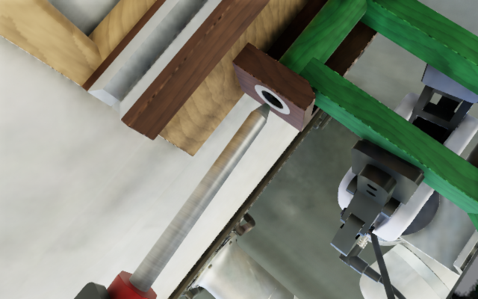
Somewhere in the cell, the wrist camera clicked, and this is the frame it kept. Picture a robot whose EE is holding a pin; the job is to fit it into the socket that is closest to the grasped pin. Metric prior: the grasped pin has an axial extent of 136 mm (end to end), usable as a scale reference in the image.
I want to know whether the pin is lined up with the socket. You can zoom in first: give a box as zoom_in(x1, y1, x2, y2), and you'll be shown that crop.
zoom_in(210, 70, 310, 170)
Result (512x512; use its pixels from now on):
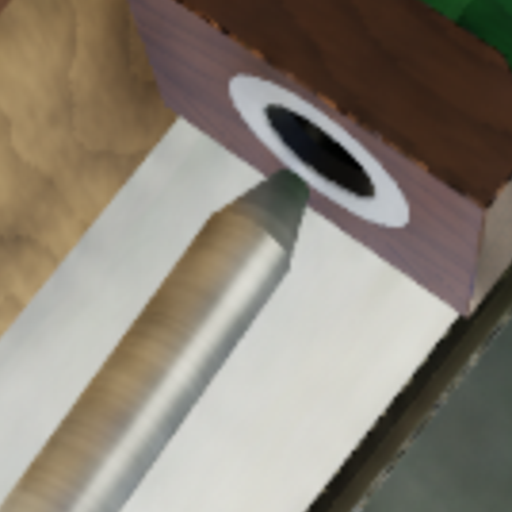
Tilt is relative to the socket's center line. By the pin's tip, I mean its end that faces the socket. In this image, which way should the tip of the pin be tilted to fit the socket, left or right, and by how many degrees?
Right, 3 degrees
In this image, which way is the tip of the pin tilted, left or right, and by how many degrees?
Left, 3 degrees
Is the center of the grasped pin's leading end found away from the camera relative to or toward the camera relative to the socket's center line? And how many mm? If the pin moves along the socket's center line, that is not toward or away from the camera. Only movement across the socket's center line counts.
Away, 3 mm
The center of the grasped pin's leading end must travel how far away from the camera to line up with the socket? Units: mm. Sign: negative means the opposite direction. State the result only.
-3
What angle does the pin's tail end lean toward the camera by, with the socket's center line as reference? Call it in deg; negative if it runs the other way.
10
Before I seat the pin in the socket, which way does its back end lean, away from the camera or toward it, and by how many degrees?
Toward the camera, by 10 degrees.
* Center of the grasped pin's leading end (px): (295,179)
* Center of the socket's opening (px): (319,151)
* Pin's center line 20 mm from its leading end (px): (176,345)
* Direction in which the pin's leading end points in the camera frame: [0.56, -0.79, 0.24]
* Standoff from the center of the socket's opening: 3 mm
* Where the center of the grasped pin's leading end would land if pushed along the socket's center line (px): (314,156)
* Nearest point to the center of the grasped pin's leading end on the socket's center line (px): (300,175)
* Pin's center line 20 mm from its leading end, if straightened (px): (162,343)
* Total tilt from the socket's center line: 11°
